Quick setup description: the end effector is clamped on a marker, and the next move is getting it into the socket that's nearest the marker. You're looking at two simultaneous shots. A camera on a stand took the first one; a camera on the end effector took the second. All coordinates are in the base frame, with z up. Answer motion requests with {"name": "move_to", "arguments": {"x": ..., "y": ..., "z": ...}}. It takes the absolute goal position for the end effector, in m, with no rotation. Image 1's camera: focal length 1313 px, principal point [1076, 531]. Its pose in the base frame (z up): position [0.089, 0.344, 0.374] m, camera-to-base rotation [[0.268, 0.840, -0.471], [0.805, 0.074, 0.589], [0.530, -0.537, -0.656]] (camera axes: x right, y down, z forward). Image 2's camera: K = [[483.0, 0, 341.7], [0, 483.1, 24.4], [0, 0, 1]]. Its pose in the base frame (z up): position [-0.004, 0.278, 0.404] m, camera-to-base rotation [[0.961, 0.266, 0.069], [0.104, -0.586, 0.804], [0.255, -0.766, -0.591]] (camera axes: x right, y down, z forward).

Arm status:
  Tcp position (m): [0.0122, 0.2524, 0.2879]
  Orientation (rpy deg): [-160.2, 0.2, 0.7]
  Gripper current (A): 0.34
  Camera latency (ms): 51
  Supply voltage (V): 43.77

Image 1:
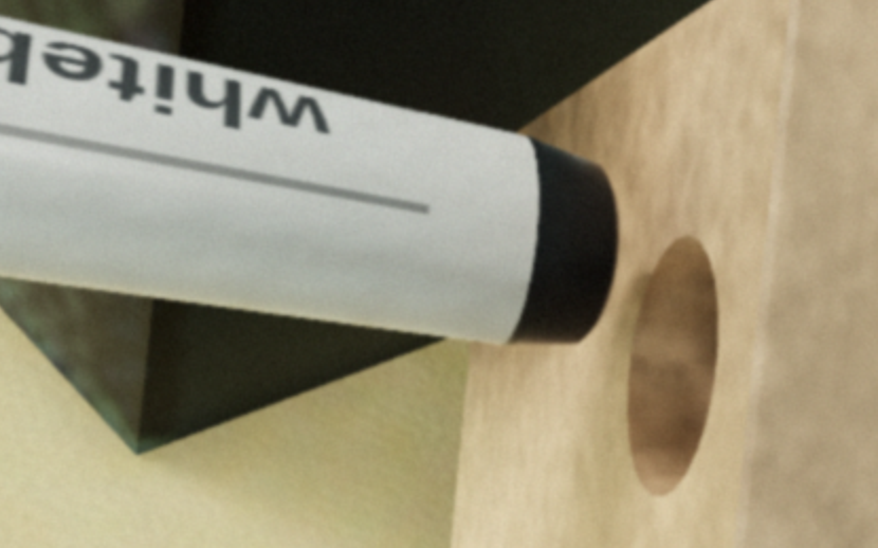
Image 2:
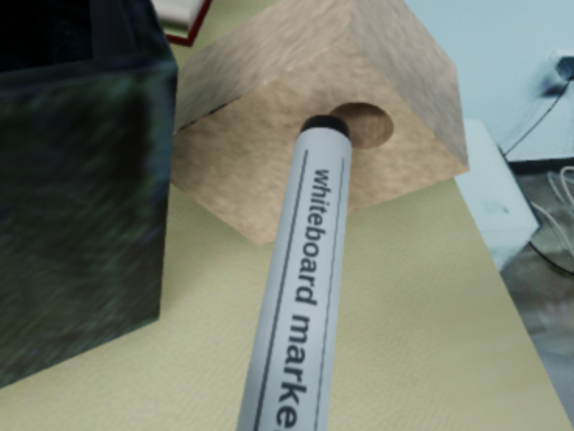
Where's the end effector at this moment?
[0.0122, 0.2524, 0.2879]
